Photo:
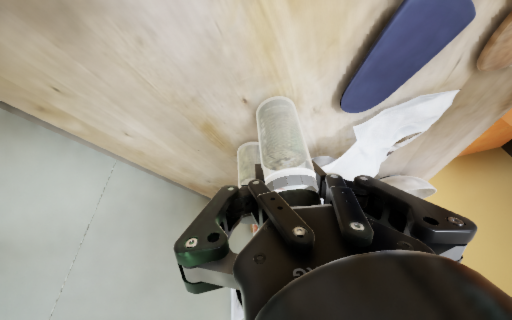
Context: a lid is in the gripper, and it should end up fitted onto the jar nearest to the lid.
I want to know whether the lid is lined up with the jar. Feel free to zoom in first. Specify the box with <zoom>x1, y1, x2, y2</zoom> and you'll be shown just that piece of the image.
<zoom>250, 150, 350, 250</zoom>
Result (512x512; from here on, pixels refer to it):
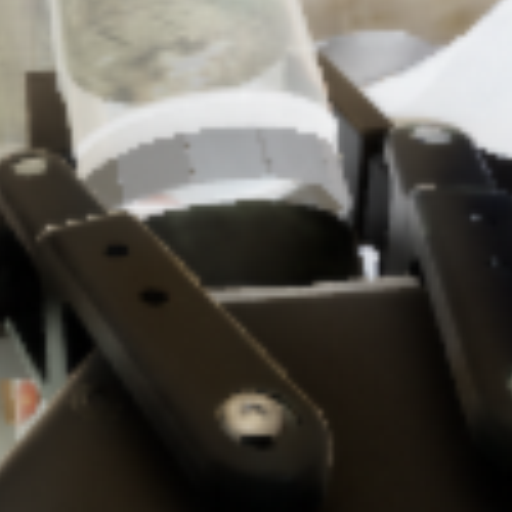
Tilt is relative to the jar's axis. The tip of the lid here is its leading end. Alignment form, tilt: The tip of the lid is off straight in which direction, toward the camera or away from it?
The tip is off straight by 4.0° away from the camera.
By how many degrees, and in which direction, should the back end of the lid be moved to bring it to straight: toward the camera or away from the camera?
4.0°, away from the camera
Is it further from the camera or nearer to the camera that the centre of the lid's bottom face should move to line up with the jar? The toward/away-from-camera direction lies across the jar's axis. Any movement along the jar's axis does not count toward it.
Nearer
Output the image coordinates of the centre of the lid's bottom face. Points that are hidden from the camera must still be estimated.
[206, 265]
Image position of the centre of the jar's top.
[213, 231]
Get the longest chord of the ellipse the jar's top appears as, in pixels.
267 px
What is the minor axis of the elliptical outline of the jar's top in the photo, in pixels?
90 px
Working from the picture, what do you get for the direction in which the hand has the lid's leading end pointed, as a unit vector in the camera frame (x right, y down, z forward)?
[-0.07, -0.80, 0.59]
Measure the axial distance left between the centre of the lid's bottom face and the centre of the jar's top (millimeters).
3 mm
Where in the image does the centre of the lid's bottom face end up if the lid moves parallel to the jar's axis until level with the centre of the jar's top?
[202, 248]
